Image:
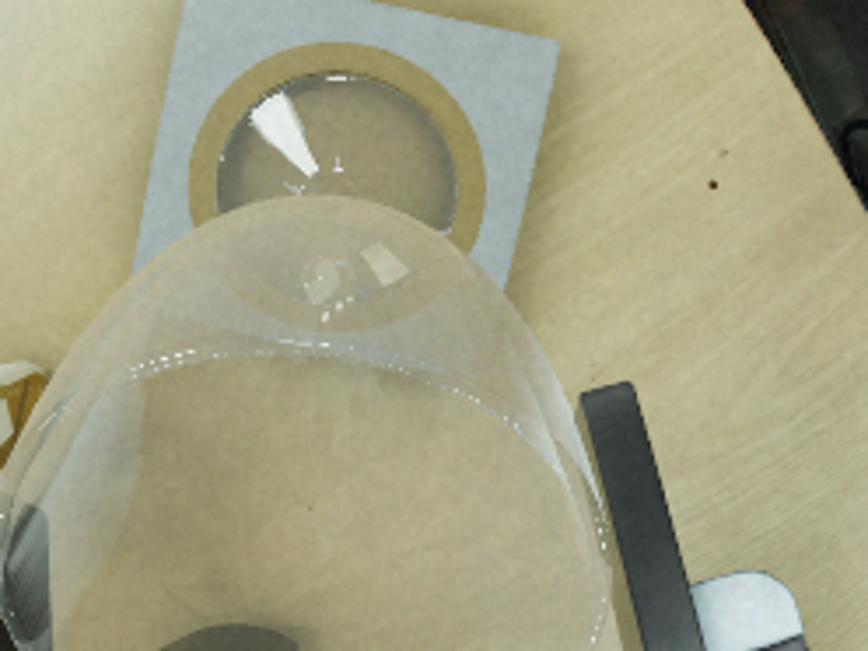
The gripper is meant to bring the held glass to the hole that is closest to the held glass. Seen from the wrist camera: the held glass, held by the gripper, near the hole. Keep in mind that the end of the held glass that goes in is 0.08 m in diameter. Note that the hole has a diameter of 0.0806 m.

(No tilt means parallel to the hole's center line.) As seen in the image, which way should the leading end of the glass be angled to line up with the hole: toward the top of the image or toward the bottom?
bottom

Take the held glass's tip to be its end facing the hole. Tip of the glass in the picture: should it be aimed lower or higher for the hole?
lower

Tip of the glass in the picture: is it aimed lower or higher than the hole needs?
higher
